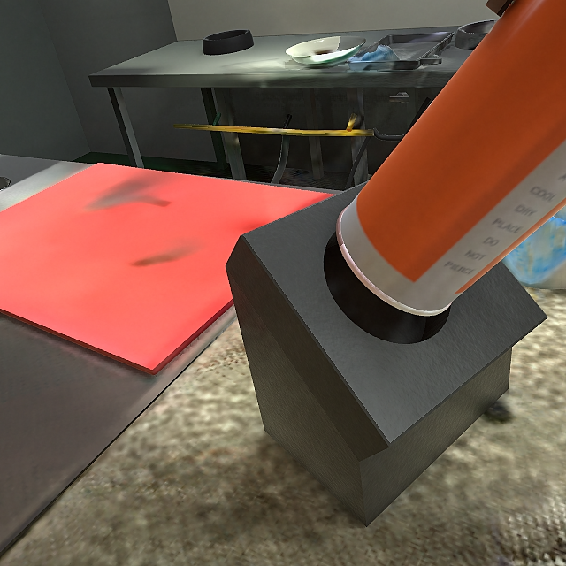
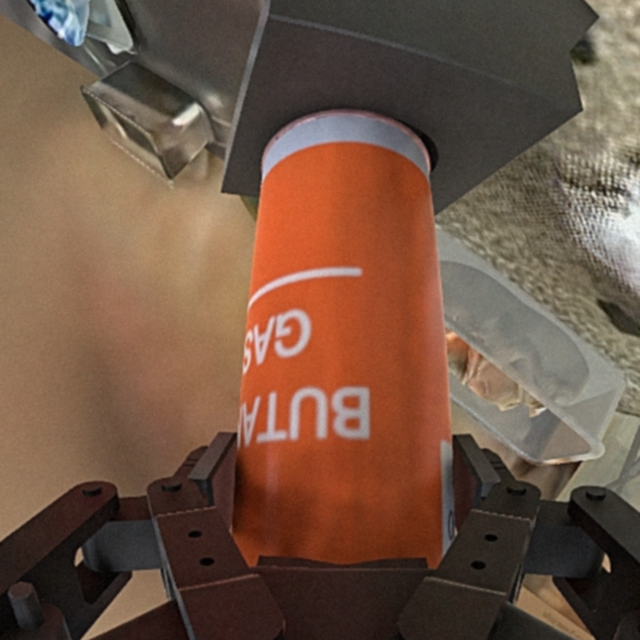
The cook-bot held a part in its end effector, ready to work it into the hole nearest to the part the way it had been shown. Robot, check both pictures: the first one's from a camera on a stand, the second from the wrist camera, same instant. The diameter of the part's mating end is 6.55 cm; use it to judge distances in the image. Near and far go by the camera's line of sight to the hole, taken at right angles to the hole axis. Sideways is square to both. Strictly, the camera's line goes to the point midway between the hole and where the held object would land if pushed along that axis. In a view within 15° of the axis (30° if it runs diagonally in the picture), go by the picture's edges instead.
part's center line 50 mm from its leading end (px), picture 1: (468, 182)
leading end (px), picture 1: (395, 257)
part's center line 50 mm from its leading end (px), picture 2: (345, 280)
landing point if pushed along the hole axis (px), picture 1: (387, 266)
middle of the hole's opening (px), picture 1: (389, 277)
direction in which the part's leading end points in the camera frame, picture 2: [0.02, -0.91, 0.41]

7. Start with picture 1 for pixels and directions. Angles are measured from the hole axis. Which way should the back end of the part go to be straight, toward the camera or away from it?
Toward the camera, by 14°.

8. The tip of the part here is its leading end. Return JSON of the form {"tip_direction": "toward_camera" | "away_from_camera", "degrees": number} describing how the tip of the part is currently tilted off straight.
{"tip_direction": "toward_camera", "degrees": 14}

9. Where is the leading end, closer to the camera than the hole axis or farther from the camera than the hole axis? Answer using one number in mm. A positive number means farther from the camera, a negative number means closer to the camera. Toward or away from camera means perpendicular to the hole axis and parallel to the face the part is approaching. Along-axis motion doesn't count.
5
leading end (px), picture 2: (345, 169)
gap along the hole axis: 8 mm
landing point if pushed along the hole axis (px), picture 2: (346, 152)
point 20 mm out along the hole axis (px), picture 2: (355, 203)

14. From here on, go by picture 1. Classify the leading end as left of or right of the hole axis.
left
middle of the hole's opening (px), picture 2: (355, 159)
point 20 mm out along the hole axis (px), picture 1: (411, 256)
